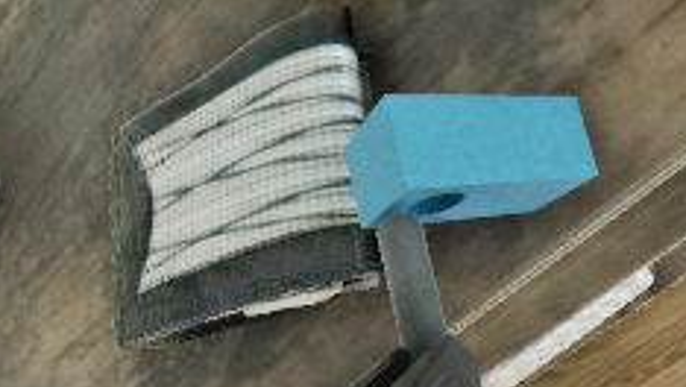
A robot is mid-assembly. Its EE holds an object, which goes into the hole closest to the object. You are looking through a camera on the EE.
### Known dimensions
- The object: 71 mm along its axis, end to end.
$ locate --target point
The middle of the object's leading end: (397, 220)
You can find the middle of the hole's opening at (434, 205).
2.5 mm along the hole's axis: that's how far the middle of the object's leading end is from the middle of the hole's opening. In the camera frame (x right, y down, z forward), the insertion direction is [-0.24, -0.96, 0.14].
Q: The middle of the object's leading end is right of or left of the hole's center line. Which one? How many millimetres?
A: 9.4 mm left
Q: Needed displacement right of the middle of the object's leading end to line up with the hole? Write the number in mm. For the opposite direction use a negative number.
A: 9.4
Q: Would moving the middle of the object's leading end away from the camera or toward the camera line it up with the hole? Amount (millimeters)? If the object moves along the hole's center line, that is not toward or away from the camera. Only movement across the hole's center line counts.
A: Unclear from this view: somewhere between 6.0 mm toward and 6.0 mm away. I'd look again from closer, or from another side.
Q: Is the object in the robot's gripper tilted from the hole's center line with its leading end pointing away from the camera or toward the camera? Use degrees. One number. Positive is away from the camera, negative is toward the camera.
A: 0
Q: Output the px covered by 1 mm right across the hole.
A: 4.2
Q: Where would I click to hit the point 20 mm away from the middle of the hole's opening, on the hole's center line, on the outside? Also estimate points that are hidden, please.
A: (454, 285)
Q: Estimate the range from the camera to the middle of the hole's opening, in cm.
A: 15.4 cm
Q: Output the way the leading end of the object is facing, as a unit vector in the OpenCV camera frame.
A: [-0.23, -0.96, 0.14]
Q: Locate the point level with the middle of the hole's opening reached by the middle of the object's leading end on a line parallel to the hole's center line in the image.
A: (394, 209)
